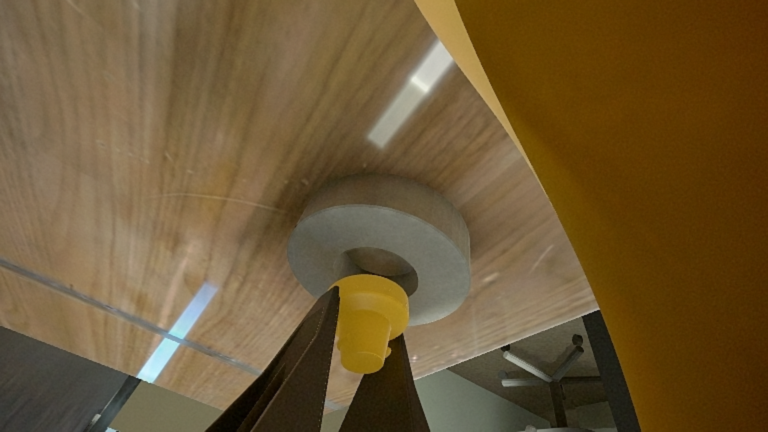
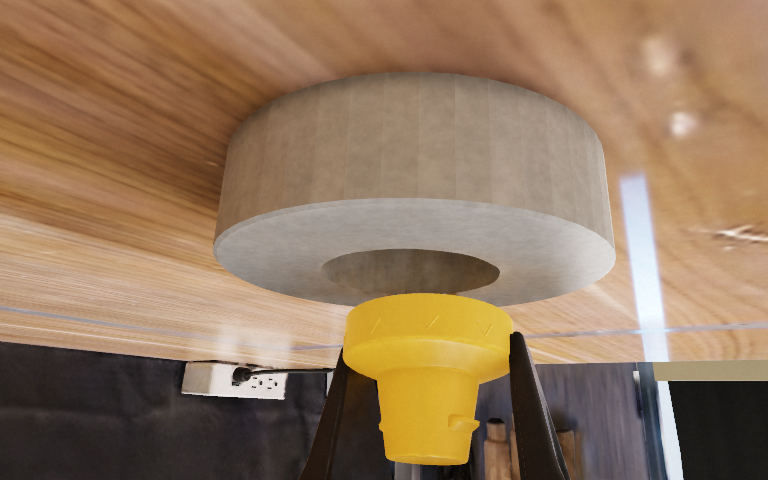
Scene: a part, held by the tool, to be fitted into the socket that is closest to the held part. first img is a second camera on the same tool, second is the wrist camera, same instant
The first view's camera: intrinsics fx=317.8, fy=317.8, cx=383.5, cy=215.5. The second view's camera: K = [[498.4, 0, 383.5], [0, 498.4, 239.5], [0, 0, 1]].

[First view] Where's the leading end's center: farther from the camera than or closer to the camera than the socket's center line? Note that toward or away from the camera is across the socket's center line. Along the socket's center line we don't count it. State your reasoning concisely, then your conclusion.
The first view: leading end at (366, 302), socket at (375, 277)
The second view: leading end at (428, 325), socket at (409, 275)
Let g be the gap along the axis, d the offset away from the first view's camera, and s the offset to the right in the first view
s ≈ -0.9 mm
In the first view it looks 12.9 mm out along the axis: 0.8 g + 0.6 d = 12.9
In the second view it looks 4.8 mm across the axis (right is positive): 0.84 d + 0.54 s = 4.8
Solving: g = 11.4 mm, d = 6.3 mm
So: Farther
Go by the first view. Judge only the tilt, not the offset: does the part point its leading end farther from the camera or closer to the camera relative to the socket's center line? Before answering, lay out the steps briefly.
If it were straight, the part would be seen about 58° from end-on
It's seen about 52° from end-on
Its rear end leans 58 - 52 = 6° closer to the camera, so its leading end points farther from the camera
So: Farther
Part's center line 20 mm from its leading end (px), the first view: (363, 340)
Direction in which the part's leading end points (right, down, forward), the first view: [0.02, -0.60, 0.80]
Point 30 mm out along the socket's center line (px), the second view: (407, 404)
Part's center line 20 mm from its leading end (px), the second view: (427, 409)
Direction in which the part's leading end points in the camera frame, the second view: [0.06, -0.87, 0.48]
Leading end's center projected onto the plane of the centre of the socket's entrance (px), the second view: (428, 280)
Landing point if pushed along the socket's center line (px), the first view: (371, 283)
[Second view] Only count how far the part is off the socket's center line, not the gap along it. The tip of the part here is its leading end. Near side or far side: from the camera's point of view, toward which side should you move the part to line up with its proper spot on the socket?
Near side
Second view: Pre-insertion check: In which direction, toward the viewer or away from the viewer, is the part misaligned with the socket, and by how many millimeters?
Away from the viewer, 4.3 mm
